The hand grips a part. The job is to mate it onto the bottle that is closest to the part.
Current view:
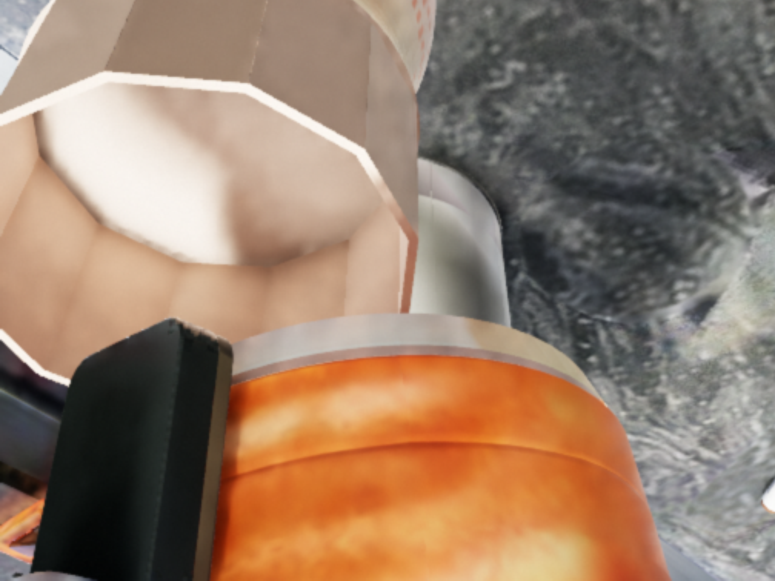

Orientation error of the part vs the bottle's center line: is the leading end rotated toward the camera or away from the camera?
Toward

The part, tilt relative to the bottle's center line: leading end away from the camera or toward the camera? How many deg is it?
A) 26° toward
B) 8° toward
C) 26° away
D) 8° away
B

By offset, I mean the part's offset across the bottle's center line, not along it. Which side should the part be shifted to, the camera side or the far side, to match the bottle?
The camera side, 12.3 mm.

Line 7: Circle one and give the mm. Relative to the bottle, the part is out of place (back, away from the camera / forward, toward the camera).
Back, away from the camera, 12.3 mm

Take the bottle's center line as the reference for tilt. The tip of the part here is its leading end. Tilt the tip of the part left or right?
Right

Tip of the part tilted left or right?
Left
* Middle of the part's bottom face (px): [363, 455]
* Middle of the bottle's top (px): [187, 271]
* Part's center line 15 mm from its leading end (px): [372, 561]
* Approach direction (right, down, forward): [-0.07, -0.63, 0.77]
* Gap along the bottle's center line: 19.5 mm
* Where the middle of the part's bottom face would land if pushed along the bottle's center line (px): [367, 351]
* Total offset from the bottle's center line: 29.7 mm
